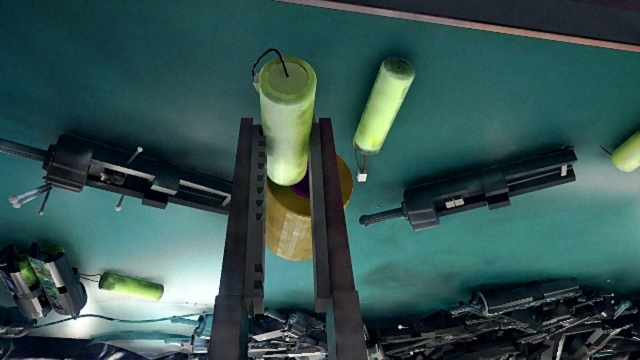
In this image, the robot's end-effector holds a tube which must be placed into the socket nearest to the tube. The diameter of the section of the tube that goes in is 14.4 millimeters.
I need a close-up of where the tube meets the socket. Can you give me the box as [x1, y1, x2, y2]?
[170, 20, 390, 240]
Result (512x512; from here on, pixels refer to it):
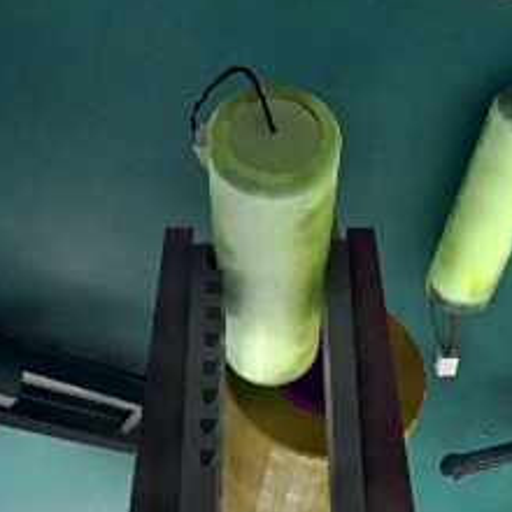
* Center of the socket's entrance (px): [327, 367]
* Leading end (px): [270, 345]
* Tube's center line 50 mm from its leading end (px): [273, 142]
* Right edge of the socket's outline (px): [373, 379]

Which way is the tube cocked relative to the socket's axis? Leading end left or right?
Right

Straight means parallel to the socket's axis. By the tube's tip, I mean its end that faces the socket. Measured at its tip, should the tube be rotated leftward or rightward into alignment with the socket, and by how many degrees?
Leftward, 4°

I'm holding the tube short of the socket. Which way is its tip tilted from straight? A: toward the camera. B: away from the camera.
B

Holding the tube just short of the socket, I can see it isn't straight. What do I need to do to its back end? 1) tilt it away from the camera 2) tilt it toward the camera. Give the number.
1

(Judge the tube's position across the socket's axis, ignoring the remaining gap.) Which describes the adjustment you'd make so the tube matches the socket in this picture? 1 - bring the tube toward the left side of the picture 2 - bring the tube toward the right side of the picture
2

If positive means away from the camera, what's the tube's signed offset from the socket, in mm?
-1.8 mm
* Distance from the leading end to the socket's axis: 9.6 mm
